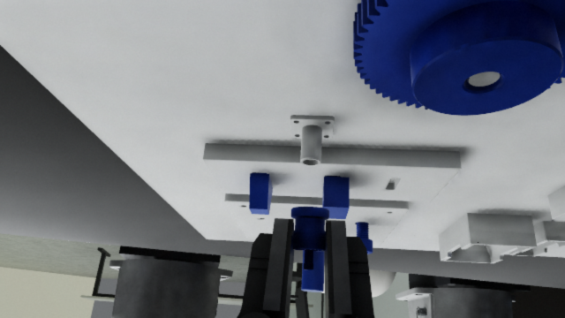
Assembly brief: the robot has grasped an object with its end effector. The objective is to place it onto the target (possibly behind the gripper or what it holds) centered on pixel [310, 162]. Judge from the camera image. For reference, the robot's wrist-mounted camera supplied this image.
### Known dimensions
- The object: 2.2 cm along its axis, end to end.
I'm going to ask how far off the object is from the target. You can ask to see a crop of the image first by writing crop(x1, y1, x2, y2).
crop(220, 140, 380, 300)
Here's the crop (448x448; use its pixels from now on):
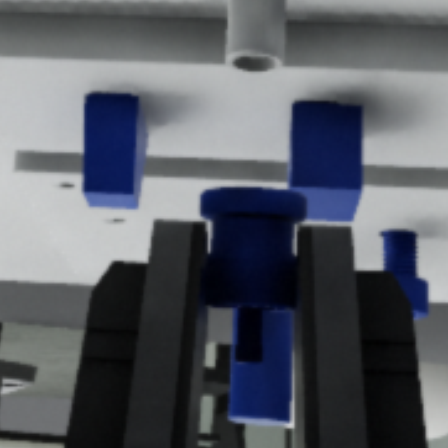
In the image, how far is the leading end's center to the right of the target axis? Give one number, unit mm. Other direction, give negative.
0
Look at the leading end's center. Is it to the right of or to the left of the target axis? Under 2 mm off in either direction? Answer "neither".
neither
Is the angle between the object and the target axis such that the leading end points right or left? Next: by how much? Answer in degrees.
1° left
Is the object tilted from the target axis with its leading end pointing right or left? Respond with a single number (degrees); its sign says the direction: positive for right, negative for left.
-1
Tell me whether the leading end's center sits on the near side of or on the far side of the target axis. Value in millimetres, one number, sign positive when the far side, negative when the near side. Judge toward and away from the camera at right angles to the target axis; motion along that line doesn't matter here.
0
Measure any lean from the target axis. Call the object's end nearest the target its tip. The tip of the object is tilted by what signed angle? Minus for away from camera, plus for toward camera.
+9°
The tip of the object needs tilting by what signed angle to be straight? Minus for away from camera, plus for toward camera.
-9°
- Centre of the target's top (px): (255, 63)
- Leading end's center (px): (253, 193)
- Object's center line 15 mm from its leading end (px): (250, 306)
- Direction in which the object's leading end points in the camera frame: [0.04, -0.97, 0.25]
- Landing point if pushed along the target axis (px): (258, 63)
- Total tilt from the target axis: 9°
